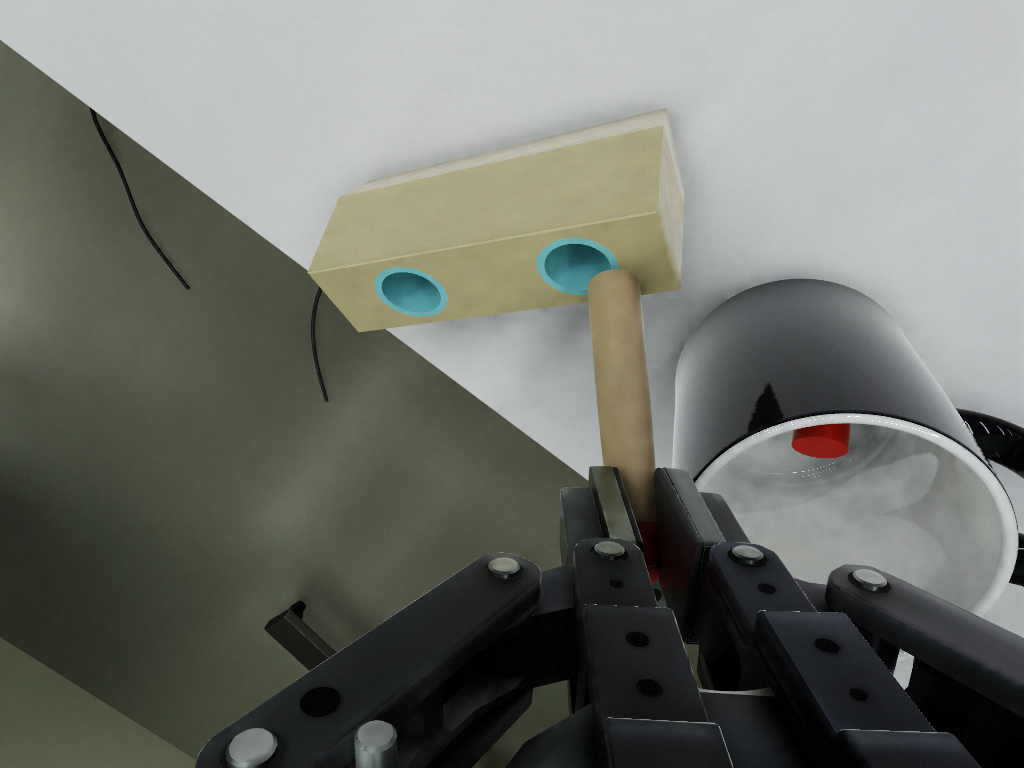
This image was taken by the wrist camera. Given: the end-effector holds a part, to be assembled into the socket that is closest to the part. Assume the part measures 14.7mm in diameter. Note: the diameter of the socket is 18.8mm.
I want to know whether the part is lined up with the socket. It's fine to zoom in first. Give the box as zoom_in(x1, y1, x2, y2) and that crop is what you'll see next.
zoom_in(440, 170, 720, 450)
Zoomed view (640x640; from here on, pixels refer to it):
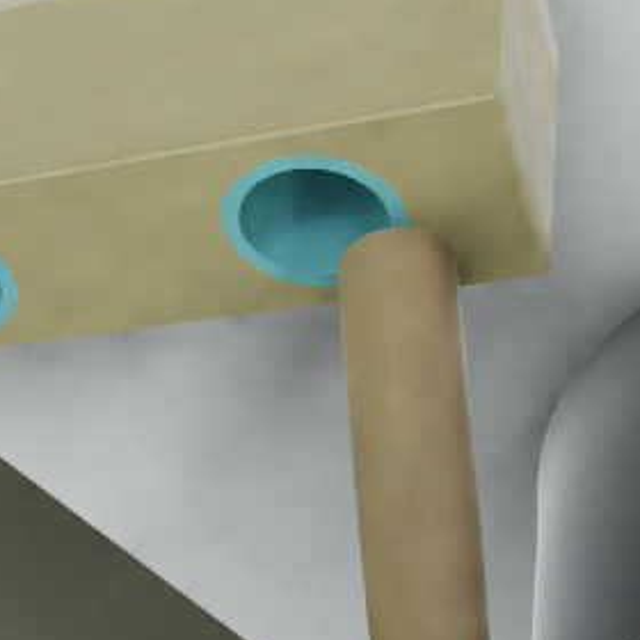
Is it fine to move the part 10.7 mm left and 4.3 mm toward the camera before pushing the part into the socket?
Not yet. Swing the part's tail end 8 degrees left, pivoting on its leading end. Then make that move, and slide it straight in.
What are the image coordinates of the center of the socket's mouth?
(314, 223)
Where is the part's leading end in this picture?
(396, 268)
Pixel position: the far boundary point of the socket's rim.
(309, 273)
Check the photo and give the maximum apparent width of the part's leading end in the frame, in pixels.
120 px
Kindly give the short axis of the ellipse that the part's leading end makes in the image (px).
79 px
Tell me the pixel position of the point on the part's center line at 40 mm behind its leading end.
(420, 539)
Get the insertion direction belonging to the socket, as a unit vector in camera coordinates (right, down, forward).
[0.16, -0.82, 0.54]
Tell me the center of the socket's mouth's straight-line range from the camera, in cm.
20.7 cm
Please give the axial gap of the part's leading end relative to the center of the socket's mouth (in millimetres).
1.9 mm
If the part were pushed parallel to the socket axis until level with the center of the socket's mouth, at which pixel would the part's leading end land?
(397, 256)
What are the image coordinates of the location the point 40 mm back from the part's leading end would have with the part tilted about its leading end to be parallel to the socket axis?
(366, 539)
